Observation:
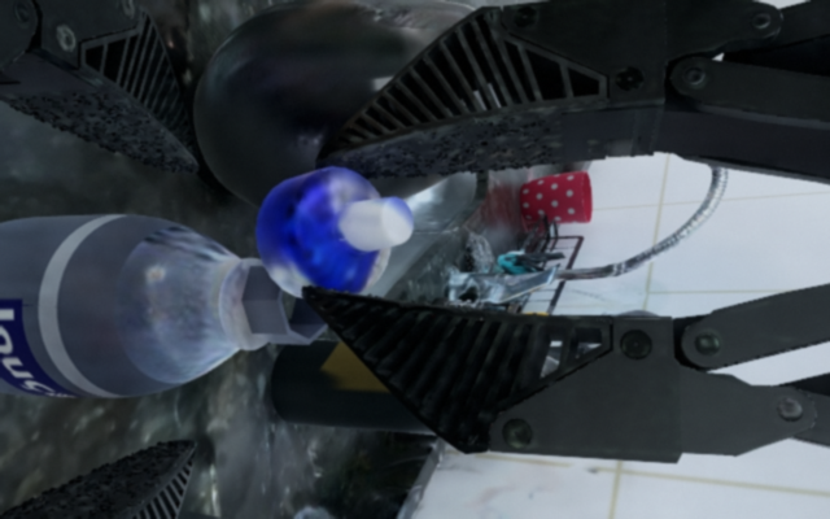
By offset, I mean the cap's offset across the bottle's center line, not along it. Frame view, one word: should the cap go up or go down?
down
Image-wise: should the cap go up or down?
Down
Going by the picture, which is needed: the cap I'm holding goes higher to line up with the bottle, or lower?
lower
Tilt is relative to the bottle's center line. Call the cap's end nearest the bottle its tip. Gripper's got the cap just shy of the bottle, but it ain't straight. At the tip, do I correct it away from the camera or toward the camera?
Toward
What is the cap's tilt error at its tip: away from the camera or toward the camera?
The tip is off by 15.3° away from the camera.
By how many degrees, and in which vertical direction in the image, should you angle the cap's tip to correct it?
3.8° up
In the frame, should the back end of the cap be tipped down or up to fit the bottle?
down
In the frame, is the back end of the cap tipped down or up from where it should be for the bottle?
up
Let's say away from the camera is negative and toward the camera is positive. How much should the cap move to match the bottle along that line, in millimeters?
-9.9 mm
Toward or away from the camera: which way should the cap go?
Away from the camera
